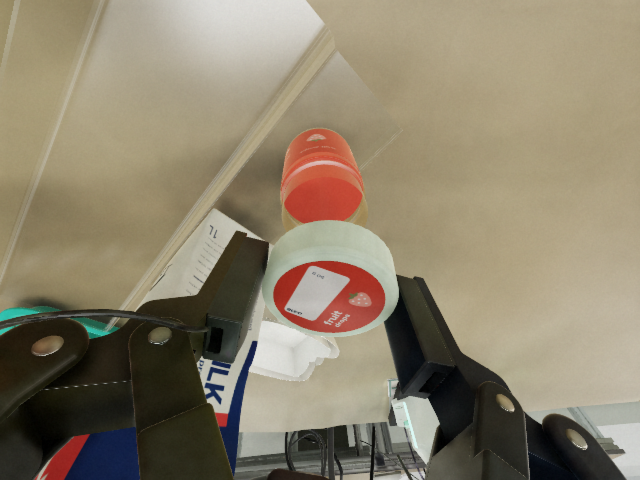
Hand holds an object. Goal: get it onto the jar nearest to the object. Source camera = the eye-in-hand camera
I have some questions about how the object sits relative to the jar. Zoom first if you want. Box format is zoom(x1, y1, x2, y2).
zoom(230, 160, 440, 370)
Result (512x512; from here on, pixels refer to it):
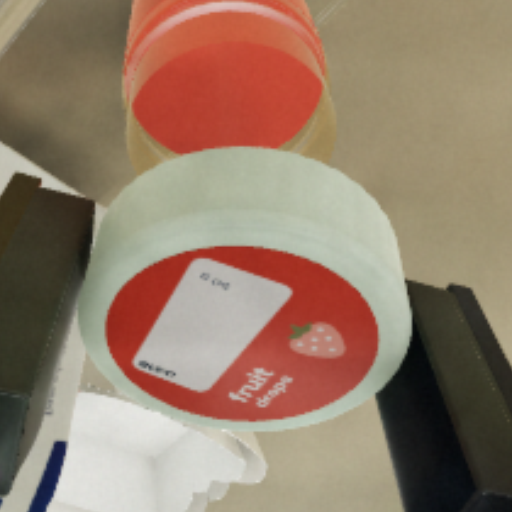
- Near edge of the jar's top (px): (219, 42)
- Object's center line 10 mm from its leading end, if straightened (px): (249, 308)
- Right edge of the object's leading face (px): (397, 262)
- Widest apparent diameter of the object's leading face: 302 px
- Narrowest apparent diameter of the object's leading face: 215 px
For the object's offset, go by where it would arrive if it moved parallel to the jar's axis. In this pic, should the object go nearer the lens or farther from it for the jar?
Nearer
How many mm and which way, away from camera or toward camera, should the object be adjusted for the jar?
4.4 mm toward the camera.
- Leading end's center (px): (244, 268)
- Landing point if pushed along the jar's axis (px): (231, 156)
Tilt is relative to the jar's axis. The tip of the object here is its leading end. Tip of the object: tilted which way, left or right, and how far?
7° to the right
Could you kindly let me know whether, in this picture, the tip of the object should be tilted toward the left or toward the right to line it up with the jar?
The tip should be tilted toward the left.
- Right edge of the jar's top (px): (338, 127)
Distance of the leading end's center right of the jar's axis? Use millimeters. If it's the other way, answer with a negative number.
-0.6
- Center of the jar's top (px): (231, 140)
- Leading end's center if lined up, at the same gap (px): (245, 250)
